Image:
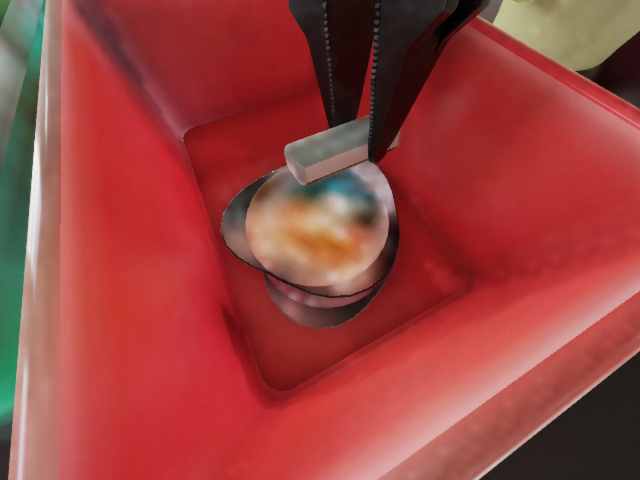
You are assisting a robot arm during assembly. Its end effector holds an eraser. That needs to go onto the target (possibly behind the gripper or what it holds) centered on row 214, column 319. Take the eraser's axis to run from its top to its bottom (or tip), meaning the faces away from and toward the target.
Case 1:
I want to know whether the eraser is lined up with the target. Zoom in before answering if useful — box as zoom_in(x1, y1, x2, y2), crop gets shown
zoom_in(220, 50, 490, 320)
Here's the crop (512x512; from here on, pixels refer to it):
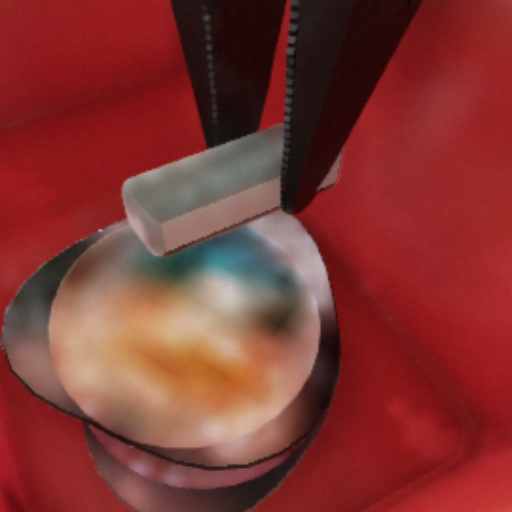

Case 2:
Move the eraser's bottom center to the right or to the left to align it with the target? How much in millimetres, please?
8 mm left

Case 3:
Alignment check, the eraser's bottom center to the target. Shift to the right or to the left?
left

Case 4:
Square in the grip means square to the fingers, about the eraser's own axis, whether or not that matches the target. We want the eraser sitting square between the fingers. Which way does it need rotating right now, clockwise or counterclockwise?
It needs rotating counterclockwise, by 18°.

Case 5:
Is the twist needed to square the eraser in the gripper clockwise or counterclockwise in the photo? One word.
counterclockwise

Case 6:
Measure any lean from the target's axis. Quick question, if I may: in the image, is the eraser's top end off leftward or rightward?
It is off 6° leftward.

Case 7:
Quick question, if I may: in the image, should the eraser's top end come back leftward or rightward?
It should come back 6° rightward.

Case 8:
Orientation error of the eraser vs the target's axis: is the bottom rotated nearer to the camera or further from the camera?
nearer

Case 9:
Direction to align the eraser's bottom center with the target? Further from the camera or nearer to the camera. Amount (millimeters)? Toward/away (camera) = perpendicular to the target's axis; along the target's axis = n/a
12 mm nearer

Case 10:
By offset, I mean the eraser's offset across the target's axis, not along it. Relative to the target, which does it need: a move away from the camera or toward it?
toward

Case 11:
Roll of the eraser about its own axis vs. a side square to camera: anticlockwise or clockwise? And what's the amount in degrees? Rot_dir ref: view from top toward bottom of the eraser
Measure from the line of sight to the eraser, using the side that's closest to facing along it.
31° anticlockwise

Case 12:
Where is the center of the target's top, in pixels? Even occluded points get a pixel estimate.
(188, 311)

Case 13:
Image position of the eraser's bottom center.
(235, 208)

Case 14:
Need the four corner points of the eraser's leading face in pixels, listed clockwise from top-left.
(128, 228), (298, 161), (341, 189), (157, 266)

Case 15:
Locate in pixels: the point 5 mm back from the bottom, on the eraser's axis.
(234, 181)

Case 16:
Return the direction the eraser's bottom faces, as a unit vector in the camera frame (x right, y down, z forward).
[0.11, 0.60, 0.79]

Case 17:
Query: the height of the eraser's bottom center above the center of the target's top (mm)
15

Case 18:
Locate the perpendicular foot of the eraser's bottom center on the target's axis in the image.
(187, 262)

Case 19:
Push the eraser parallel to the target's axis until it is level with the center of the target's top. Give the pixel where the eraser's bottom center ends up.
(228, 262)
